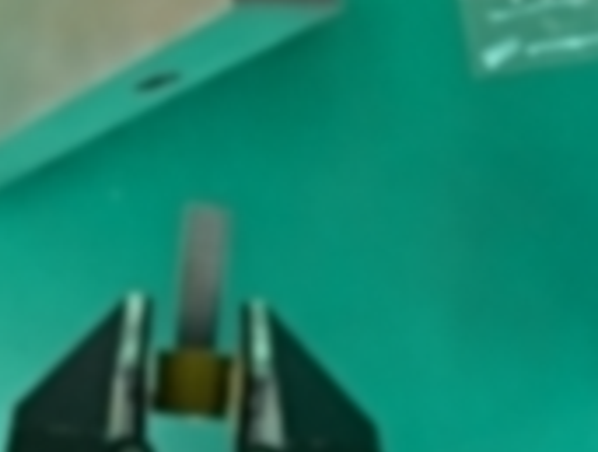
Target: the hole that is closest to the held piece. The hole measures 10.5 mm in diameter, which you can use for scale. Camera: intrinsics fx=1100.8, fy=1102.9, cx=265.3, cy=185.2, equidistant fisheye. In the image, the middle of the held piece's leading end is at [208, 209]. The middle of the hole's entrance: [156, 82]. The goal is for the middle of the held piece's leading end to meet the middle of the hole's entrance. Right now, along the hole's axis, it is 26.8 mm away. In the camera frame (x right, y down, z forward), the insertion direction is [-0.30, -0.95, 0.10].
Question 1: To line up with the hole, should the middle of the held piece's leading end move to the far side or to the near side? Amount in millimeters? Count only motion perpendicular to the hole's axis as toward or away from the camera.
Can't tell exactly from this view: probably between 6.0 mm to the near side and 7.0 mm to the far side. A closer look or another angle would help.

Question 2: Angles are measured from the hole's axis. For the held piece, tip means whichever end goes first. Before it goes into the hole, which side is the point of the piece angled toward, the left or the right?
It's angled toward the right.

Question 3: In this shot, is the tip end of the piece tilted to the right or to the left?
It's tilted to the right.

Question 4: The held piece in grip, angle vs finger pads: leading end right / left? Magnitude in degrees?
right, 2.2°

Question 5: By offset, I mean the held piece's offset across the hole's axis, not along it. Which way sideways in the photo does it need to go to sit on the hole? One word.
left

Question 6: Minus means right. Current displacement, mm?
-2.3 mm

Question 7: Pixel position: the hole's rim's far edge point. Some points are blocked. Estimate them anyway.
[158, 88]

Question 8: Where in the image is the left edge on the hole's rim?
[130, 90]

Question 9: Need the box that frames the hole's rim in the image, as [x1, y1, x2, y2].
[130, 72, 182, 92]

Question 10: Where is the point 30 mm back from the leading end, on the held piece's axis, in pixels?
[192, 371]

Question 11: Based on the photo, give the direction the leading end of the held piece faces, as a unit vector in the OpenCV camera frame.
[0.08, -0.98, 0.21]

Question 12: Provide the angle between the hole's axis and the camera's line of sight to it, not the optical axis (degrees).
77.5°

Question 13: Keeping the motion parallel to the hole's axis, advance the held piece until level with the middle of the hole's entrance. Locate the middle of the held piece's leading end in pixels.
[166, 73]
